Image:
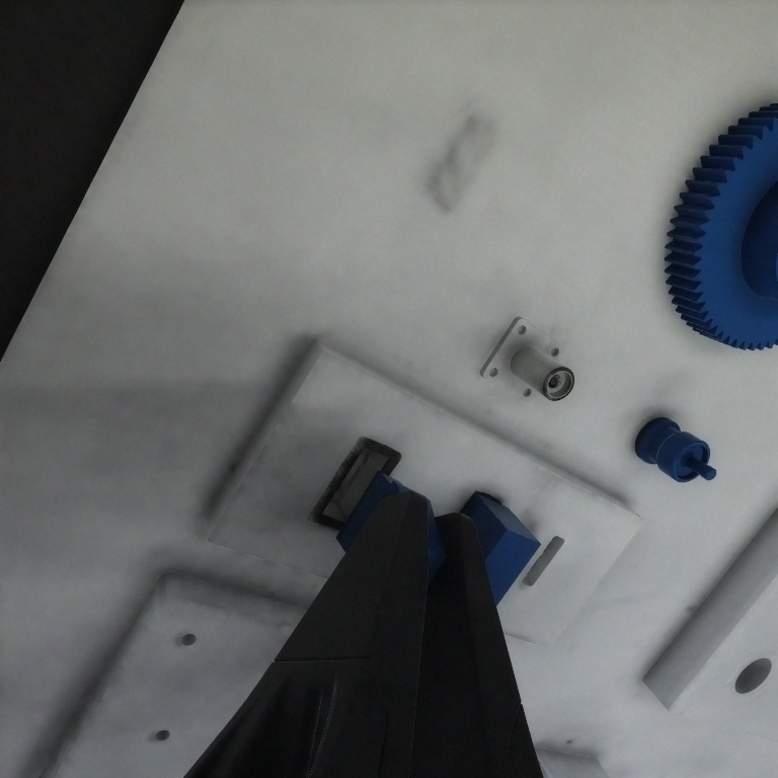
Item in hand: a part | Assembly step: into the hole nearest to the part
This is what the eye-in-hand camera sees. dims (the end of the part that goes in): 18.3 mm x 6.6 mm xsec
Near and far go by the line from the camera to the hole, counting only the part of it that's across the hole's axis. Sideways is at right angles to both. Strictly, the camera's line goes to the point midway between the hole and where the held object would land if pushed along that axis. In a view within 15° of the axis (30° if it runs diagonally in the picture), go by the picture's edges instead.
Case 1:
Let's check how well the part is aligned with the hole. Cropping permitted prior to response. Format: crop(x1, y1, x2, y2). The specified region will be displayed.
crop(270, 420, 460, 610)
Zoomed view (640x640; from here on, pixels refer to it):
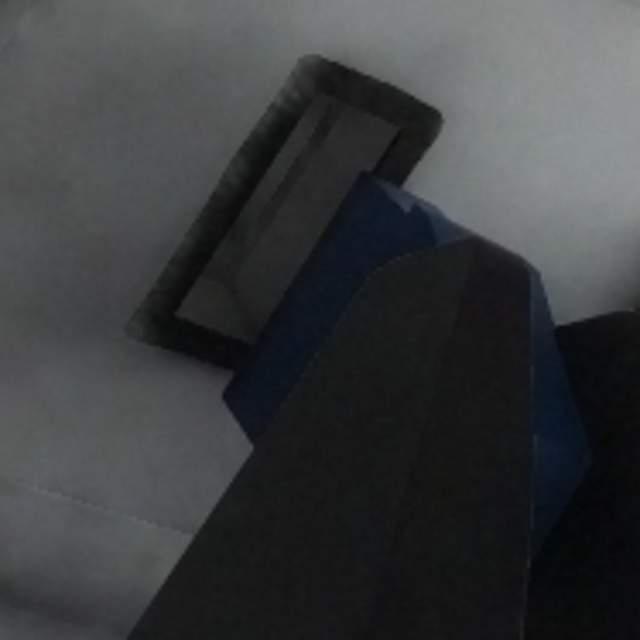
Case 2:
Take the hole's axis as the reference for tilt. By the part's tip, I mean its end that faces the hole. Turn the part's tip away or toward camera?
toward
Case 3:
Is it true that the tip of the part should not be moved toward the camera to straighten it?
No
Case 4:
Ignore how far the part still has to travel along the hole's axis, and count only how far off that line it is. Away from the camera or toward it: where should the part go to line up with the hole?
Toward it
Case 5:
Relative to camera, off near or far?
Far
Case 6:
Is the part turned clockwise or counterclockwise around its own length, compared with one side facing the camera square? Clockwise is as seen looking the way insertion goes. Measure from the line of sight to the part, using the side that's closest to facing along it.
Counterclockwise
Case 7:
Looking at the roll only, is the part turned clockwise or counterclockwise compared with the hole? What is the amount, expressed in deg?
3° clockwise
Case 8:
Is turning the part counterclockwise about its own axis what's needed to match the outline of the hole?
Yes
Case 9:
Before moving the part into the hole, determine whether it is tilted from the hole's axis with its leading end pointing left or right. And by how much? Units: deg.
6° left
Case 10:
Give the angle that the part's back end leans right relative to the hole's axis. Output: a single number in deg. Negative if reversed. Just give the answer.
6
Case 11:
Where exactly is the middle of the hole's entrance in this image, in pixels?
[288, 224]
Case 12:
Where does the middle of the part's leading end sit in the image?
[328, 300]
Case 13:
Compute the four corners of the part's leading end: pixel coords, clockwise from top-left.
[362, 168], [435, 205], [295, 429], [219, 397]
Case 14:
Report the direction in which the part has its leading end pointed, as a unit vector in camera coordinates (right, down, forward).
[-0.39, -0.27, 0.88]
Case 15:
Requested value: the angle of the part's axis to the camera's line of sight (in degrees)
35
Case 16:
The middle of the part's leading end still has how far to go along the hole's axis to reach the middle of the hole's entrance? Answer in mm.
4.1 mm
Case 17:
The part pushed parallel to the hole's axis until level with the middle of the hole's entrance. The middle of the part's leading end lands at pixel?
[311, 268]
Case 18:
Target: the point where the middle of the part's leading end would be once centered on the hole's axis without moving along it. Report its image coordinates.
[305, 256]
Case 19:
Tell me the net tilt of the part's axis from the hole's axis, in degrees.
7
